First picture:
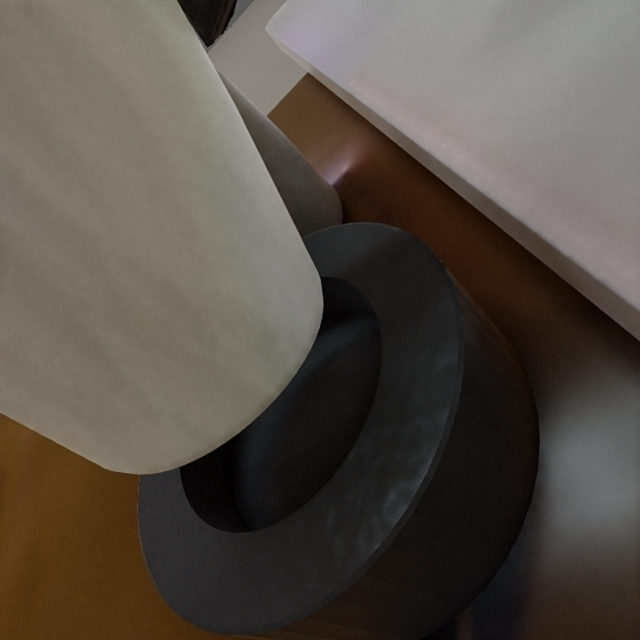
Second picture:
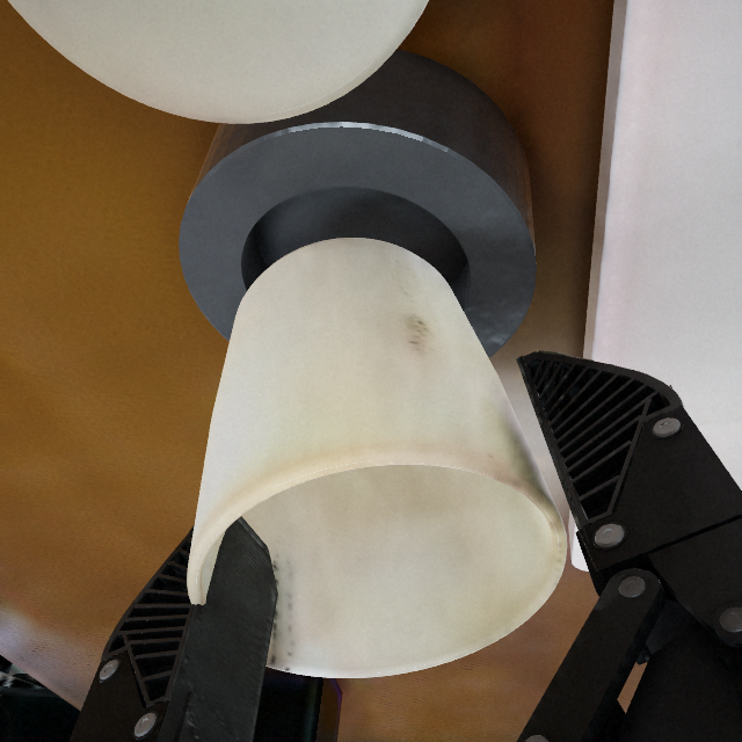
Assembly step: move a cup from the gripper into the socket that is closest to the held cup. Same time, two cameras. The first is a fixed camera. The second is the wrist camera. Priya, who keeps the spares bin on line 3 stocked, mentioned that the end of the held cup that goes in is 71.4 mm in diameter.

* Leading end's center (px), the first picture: [212, 358]
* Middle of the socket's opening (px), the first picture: [268, 389]
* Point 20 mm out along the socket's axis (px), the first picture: [213, 356]
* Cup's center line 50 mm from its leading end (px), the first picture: [56, 193]
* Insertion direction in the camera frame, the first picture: [0.63, 0.49, 0.60]
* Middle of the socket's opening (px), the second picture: [355, 282]
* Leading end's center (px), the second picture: [347, 327]
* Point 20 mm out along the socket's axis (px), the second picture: [348, 327]
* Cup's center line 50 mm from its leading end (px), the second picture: [362, 447]
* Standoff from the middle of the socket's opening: 2.0 cm
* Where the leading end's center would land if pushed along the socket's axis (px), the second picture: [354, 283]
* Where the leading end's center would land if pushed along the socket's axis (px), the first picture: [267, 391]
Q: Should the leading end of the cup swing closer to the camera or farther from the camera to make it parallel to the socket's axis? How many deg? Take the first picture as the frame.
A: Closer, 0.4°
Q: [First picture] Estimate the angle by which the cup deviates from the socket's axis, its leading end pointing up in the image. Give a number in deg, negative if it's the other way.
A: -14.1
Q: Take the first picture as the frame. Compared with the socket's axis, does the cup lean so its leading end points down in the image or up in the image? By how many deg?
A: Down, 14.1°
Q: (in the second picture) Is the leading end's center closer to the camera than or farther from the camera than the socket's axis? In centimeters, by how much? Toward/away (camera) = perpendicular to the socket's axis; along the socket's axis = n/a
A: 0.0 cm
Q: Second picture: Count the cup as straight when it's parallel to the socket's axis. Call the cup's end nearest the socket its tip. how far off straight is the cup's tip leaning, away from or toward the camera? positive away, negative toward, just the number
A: +10.0°
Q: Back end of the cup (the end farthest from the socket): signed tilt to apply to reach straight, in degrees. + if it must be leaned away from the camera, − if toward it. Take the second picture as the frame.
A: 10.0°
